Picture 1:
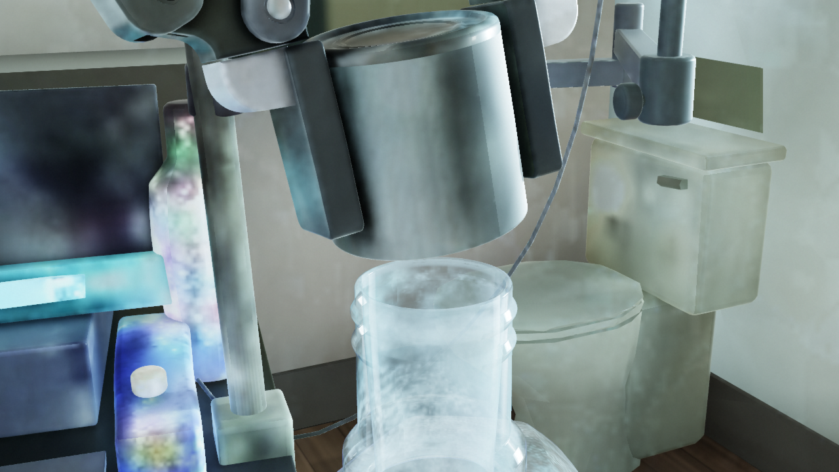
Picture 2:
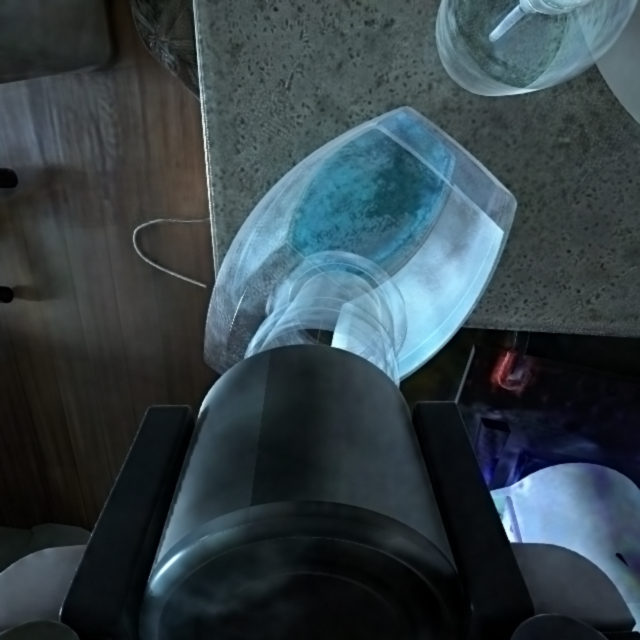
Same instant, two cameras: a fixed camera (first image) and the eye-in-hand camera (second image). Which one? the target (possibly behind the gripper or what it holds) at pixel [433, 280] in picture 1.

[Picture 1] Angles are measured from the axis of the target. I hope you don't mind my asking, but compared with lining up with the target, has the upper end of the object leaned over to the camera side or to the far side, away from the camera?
Camera side
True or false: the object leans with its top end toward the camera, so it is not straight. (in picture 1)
True
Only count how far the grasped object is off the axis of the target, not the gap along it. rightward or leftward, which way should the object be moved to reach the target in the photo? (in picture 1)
rightward
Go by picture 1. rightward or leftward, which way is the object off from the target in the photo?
leftward
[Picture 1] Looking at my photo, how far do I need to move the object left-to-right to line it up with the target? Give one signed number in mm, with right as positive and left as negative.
+0.9 mm
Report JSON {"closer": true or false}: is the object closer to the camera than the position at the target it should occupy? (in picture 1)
{"closer": false}
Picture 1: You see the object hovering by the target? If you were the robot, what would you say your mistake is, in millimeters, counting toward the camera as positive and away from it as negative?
-2.5 mm
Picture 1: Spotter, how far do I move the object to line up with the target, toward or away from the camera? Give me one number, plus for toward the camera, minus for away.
+2.5 mm
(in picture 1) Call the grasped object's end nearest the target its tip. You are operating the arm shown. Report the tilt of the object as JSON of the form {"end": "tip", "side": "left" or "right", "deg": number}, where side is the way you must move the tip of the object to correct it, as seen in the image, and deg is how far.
{"end": "tip", "side": "left", "deg": 8}
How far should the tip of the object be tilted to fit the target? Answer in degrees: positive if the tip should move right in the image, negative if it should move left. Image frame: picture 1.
-8°
